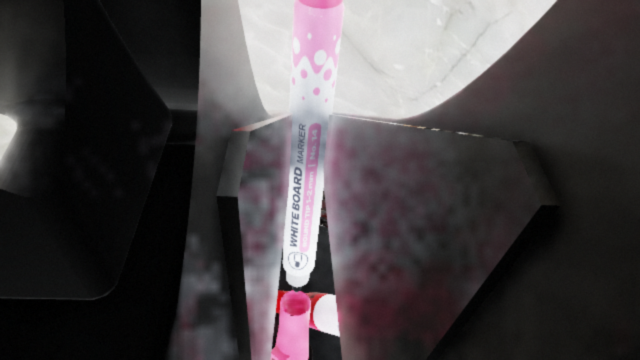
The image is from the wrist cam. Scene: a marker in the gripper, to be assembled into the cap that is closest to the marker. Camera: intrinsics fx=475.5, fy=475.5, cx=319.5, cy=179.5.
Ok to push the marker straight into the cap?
Yes. It's lined up and straight, so push it straight in.
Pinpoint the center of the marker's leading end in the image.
[296, 291]
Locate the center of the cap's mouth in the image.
[295, 302]
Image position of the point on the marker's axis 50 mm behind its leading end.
[305, 181]
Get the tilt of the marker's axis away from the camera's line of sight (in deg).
34°
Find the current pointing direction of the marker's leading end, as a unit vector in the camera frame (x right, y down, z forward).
[-0.08, 0.73, 0.68]
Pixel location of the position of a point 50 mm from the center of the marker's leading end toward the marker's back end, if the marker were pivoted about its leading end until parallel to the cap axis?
[305, 182]
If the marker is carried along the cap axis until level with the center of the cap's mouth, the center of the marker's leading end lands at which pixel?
[295, 302]
